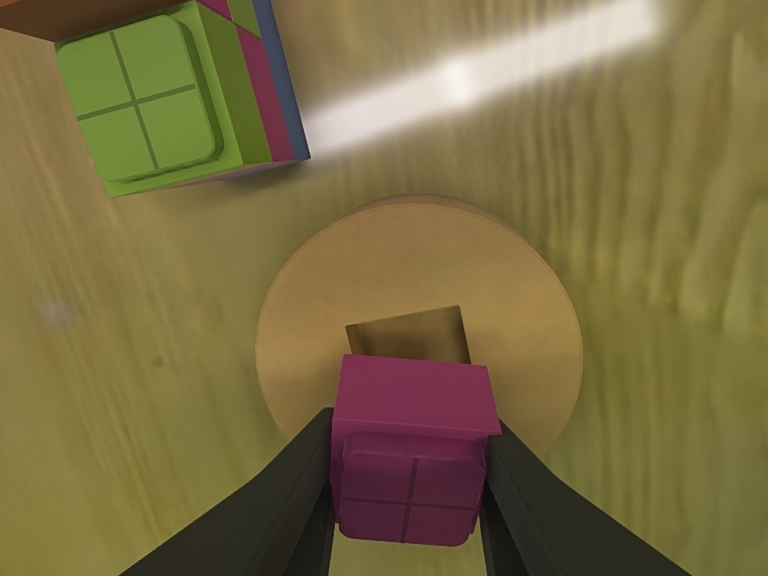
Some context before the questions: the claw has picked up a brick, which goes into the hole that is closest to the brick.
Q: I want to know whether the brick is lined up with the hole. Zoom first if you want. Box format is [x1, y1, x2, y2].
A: [270, 190, 590, 510]
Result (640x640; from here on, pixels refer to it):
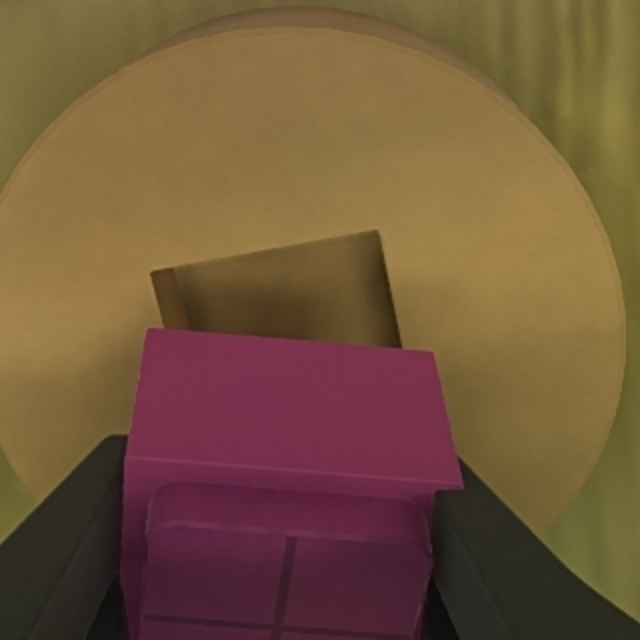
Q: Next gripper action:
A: Swing the brick's tail end 5 deg to the left and 14 deg nearer to the camera, pivoting on its leading end. Twist it 19 deg anticlockwise, as seen from its tail end. Then push it straight in.
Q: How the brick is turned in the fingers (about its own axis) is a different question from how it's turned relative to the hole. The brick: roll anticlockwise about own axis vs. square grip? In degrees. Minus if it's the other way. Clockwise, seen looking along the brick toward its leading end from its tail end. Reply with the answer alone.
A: -6
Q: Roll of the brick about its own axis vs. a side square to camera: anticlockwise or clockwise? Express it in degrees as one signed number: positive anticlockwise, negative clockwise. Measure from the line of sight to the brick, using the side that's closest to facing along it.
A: -6
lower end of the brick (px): [275, 445]
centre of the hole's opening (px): [286, 357]
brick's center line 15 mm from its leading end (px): [276, 549]
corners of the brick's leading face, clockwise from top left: [146, 327], [435, 351], [388, 547], [136, 526]
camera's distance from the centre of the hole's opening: 14.3 cm
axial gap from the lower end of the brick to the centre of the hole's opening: 25.1 mm
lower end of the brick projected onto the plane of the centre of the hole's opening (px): [286, 354]
